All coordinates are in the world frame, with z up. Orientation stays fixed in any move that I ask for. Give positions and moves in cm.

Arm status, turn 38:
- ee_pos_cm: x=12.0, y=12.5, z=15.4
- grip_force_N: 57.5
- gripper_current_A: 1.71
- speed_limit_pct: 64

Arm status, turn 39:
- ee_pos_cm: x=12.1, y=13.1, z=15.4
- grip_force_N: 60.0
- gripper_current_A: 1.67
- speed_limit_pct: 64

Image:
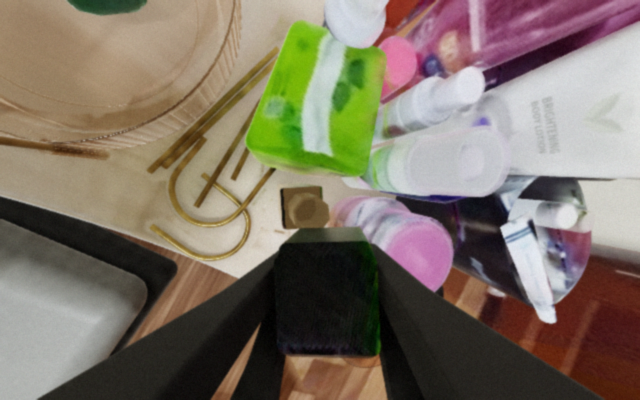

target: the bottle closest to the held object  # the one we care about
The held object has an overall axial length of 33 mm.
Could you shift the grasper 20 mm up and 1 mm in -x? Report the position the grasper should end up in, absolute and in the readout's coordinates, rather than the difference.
x=12.0, y=13.1, z=17.4
